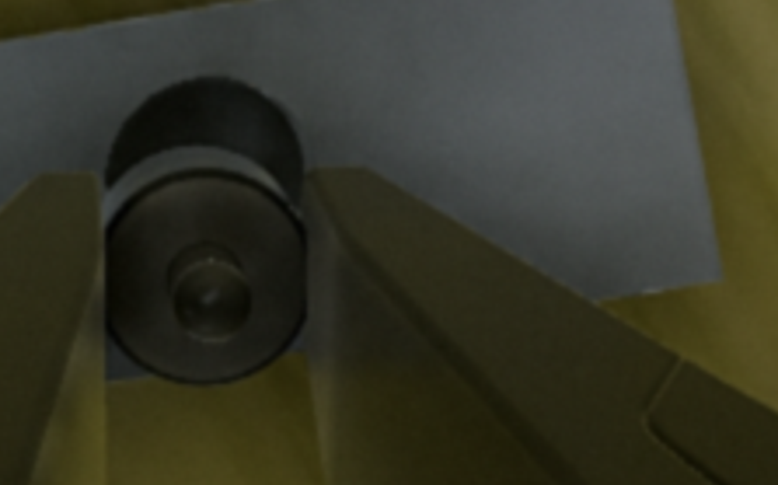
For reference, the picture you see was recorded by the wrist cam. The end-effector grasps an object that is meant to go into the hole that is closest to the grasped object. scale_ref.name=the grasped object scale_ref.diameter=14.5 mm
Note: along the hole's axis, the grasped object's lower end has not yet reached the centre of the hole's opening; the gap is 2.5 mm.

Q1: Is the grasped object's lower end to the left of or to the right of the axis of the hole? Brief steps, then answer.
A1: Leading end at (194, 246), hole at (212, 184)
Gap along the axis ≈ 2.5 mm
Pushed straight in, it lands at (193, 242)
Its miss has a component of 19.2 px to the left
Scale that way ≈ 14.01 px/mm
Offset = 19.2 / 14.01 = 1.4 mm
Answer: Left
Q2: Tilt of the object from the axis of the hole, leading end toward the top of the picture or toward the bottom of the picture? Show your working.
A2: Leading end at (194, 246)
10 mm back along its center line: (206, 285)
If it were straight, that would be at (202, 264)
The difference has a component of 21.0 px toward the bottom of the picture
At about 15.76 px/mm, that's 21.0 / 15.76 = 1.3 mm
Its back end leans asin(1.3 / 10) = 7° that way, so its leading end points toward the top of the picture
Answer: Up
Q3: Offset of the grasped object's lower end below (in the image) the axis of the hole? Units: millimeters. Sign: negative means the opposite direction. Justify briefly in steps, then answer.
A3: Leading end at (194, 246), hole at (212, 184)
Gap along the axis ≈ 2.5 mm
Pushed straight in, it lands at (193, 242)
Its miss has a component of 58.2 px toward the bottom of the picture
Scale that way ≈ 14.08 px/mm
Offset = 58.2 / 14.08 = 4.1 mm
Answer: 4.1
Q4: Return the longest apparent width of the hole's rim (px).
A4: 215 px
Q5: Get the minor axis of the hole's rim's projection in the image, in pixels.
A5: 213 px
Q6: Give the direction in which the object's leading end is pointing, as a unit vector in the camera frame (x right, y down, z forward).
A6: [-0.03, -0.09, 1.00]
